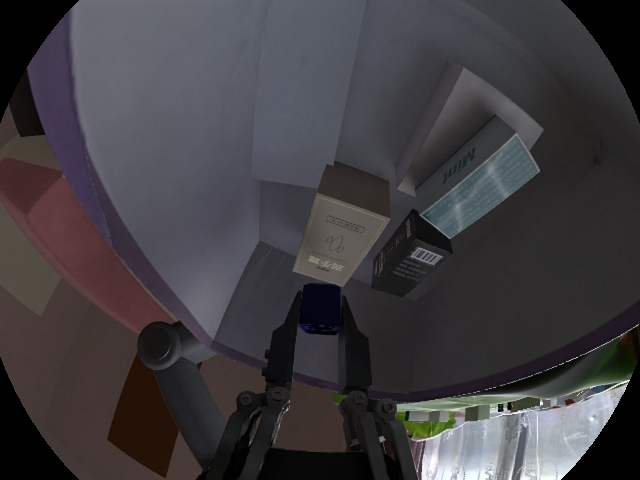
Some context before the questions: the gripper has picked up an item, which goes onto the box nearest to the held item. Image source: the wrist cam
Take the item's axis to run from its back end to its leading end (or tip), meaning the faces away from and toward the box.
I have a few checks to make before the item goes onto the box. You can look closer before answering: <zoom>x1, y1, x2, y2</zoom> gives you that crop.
<zoom>250, 110, 480, 340</zoom>
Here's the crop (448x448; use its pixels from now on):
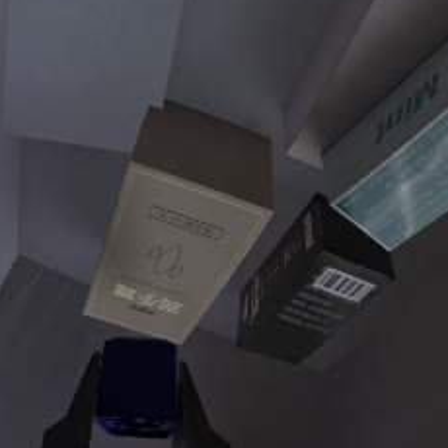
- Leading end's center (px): (142,358)
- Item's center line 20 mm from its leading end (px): (137,415)
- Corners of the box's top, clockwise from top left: (130,161), (275,214), (180,345), (81,314)
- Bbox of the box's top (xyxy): [81, 161, 275, 345]
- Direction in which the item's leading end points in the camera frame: [0.07, -0.87, 0.49]
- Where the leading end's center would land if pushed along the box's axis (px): (160,273)
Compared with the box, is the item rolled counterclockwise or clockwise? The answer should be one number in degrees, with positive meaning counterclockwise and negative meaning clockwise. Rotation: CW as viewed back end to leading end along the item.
15
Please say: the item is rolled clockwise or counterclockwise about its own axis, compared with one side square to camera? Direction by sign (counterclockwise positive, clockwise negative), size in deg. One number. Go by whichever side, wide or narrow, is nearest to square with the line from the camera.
2
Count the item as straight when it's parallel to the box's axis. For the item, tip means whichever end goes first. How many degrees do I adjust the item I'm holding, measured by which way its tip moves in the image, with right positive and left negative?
8°
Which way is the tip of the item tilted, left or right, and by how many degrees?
Left, 8 degrees
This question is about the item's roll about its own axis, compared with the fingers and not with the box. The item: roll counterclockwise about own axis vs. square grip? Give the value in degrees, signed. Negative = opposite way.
7
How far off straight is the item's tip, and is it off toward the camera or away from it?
11°, toward the camera
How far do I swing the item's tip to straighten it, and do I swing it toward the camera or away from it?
11°, away from the camera
